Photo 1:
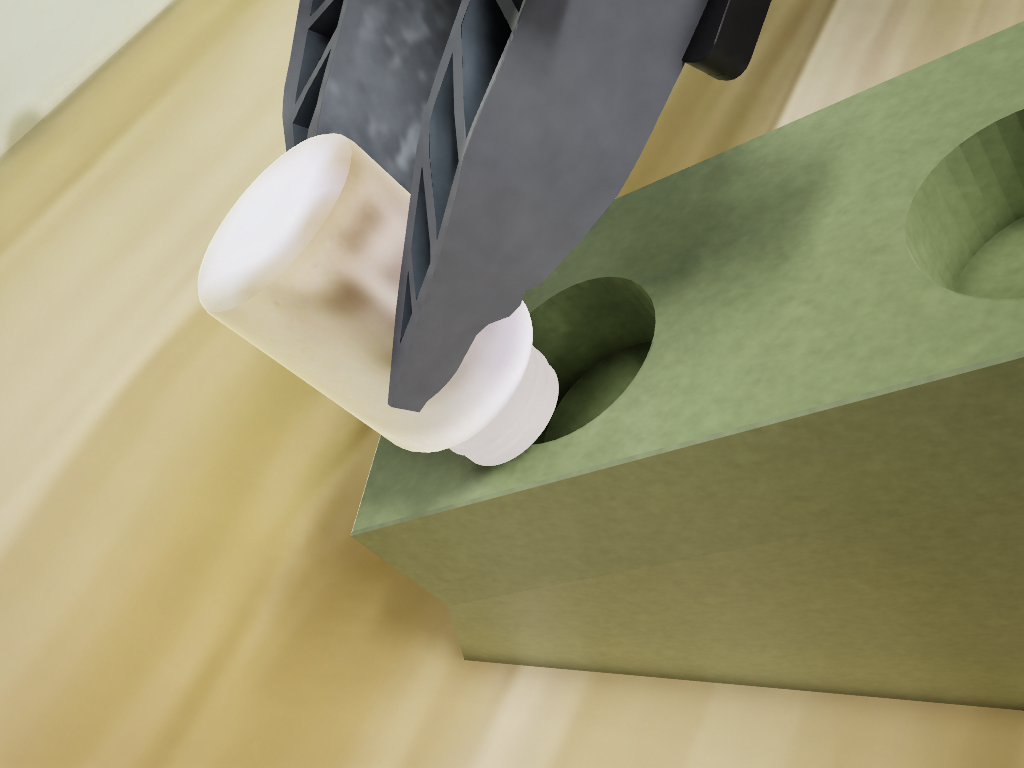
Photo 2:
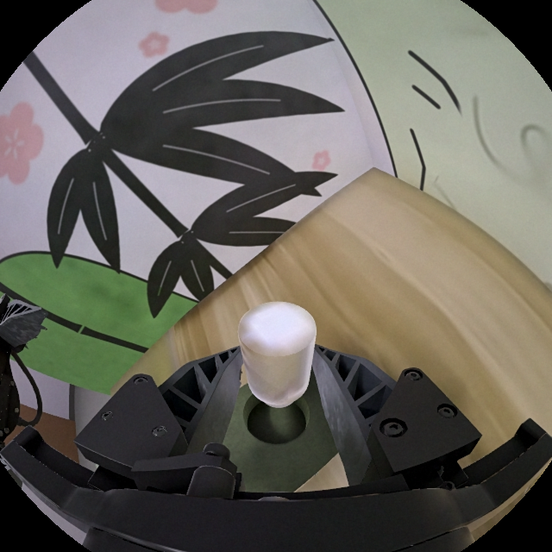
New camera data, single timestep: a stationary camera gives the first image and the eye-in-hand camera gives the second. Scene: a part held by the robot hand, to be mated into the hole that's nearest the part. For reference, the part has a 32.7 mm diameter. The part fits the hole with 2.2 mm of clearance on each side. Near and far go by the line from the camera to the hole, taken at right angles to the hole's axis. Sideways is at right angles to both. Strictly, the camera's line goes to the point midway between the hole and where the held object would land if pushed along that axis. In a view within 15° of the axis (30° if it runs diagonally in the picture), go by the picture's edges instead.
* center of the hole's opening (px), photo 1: (564, 357)
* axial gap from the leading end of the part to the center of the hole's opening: 0.8 mm
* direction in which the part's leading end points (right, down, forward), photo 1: [0.62, 0.52, 0.59]
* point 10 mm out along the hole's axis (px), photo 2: (276, 407)
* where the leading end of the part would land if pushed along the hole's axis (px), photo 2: (278, 392)

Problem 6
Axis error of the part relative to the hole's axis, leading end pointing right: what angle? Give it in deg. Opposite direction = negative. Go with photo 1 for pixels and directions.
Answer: 4

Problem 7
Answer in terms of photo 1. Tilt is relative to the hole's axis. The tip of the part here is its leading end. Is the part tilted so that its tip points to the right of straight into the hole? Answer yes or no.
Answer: yes
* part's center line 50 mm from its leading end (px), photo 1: (298, 241)
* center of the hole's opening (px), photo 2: (276, 413)
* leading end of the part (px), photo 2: (278, 391)
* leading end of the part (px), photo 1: (509, 411)

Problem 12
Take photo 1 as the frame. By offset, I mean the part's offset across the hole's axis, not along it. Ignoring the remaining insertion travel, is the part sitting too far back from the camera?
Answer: No.

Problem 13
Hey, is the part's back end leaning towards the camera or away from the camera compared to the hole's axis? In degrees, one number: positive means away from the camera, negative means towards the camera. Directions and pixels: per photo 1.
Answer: -1
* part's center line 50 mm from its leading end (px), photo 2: (277, 334)
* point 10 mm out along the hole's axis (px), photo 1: (532, 323)
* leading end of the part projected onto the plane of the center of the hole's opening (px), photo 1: (511, 414)

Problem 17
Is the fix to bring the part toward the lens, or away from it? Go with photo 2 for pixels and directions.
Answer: Toward the lens, 13.7 mm.

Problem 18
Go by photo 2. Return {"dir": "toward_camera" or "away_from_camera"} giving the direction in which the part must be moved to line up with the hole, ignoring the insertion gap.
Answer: {"dir": "toward_camera"}

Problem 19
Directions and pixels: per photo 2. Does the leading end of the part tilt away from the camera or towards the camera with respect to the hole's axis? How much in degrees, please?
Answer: towards, 4°

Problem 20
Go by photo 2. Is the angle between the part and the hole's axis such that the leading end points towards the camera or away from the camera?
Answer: towards
